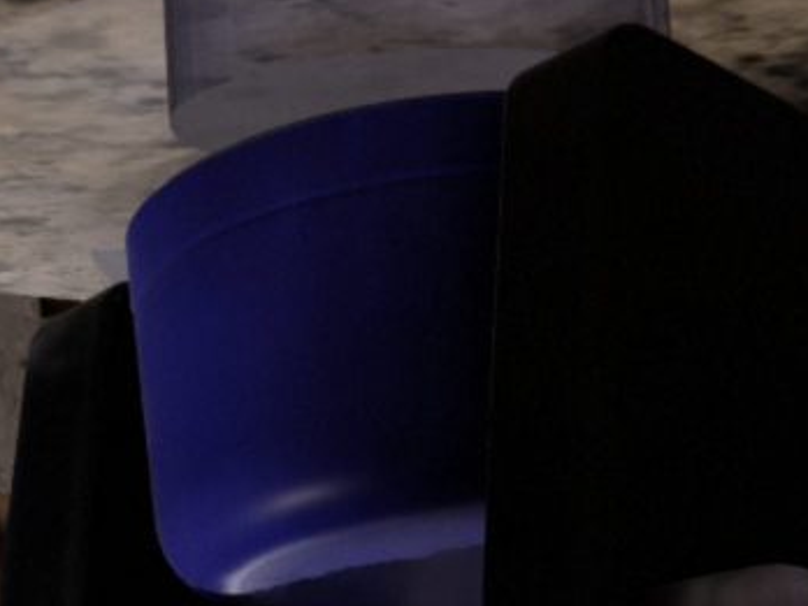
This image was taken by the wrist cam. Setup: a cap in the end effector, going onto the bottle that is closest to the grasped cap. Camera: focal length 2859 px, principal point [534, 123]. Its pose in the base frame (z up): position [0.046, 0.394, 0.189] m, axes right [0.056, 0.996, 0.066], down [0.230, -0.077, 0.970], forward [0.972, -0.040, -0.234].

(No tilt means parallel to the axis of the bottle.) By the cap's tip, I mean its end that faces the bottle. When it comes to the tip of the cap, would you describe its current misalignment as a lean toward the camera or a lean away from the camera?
Away

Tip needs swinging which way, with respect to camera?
Toward the camera.

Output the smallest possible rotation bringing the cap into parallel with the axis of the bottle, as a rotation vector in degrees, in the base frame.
[4, 8, 0]

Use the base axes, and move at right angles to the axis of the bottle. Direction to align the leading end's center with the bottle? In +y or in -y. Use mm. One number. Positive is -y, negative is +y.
0.2

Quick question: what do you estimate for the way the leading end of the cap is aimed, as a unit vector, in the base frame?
[0.14, -0.07, -0.99]

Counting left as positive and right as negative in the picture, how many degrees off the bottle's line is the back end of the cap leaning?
-4°

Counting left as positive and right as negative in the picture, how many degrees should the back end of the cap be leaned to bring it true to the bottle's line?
4°
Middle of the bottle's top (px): [423, 115]
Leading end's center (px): [433, 206]
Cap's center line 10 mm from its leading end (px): [457, 396]
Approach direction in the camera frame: [-0.07, -0.97, 0.23]
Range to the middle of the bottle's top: 14.6 cm
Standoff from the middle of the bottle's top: 4.9 mm
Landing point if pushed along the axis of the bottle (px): [427, 112]
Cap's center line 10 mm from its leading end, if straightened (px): [444, 403]
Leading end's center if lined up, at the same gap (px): [429, 209]
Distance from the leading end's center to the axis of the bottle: 0.5 mm
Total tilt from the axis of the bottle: 9°
